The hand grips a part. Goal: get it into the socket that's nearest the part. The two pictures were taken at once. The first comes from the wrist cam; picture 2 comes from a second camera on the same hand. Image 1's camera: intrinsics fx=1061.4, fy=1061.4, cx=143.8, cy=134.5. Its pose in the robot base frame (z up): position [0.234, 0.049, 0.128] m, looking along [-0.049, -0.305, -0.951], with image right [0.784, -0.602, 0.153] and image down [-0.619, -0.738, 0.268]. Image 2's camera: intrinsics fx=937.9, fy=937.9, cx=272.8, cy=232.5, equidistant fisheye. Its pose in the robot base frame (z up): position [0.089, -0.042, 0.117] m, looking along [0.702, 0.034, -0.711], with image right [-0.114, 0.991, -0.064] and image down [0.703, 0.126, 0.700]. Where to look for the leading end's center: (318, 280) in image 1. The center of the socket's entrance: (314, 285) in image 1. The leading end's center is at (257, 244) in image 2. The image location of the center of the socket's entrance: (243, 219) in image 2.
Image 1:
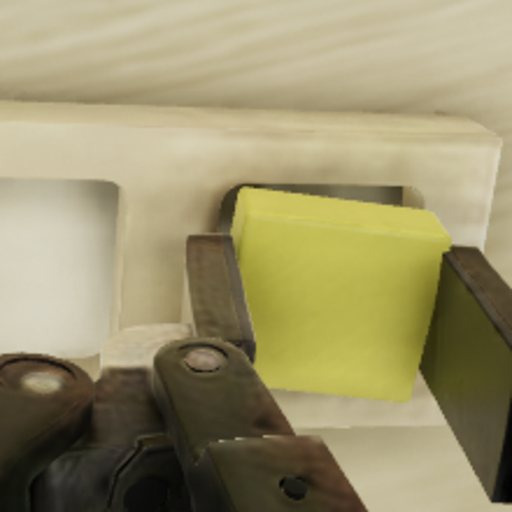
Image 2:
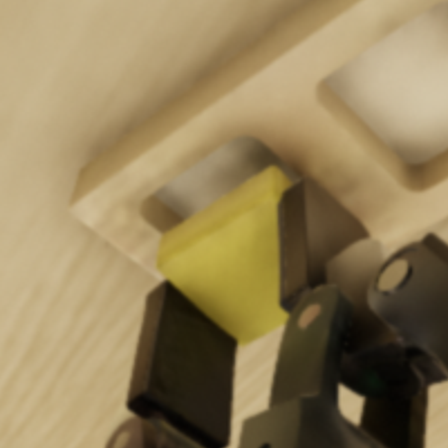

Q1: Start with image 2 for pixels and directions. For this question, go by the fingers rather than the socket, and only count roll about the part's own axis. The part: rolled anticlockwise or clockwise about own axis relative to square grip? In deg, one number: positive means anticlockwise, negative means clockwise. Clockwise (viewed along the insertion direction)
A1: -6
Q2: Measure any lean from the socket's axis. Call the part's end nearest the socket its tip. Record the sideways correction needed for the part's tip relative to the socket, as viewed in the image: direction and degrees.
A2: Right, 2°
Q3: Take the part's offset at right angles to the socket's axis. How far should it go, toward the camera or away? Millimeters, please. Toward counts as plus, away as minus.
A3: +1 mm
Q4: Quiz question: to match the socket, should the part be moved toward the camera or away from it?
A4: Toward it
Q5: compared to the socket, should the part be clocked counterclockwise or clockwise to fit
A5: counterclockwise
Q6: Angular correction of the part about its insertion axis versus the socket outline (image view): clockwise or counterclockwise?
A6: counterclockwise
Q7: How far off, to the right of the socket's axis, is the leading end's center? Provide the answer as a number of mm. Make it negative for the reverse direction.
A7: 4
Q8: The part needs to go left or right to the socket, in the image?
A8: Left
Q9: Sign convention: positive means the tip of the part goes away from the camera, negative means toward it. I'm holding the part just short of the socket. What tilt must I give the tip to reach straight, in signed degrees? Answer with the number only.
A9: -8
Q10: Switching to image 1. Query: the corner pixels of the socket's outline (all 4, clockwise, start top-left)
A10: (222, 181), (428, 186), (399, 381), (202, 382)
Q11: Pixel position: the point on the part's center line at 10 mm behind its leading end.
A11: (330, 309)
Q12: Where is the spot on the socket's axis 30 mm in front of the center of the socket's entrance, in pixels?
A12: (378, 371)
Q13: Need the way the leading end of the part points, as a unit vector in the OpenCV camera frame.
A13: [-0.03, -0.32, 0.95]
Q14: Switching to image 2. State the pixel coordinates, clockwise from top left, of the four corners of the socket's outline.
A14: (130, 208), (247, 129), (358, 230), (240, 295)
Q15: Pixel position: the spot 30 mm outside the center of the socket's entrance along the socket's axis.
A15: (230, 324)
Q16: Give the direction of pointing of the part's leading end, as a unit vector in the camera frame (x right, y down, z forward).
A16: [0.02, -0.60, 0.80]
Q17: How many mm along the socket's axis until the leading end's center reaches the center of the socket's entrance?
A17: 6 mm
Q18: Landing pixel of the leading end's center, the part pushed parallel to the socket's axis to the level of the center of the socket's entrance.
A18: (259, 225)
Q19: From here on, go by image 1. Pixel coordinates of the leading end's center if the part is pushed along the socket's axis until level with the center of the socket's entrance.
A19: (307, 266)
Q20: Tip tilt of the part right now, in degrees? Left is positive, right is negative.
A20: -7°
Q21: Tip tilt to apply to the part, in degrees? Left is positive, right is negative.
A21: +7°
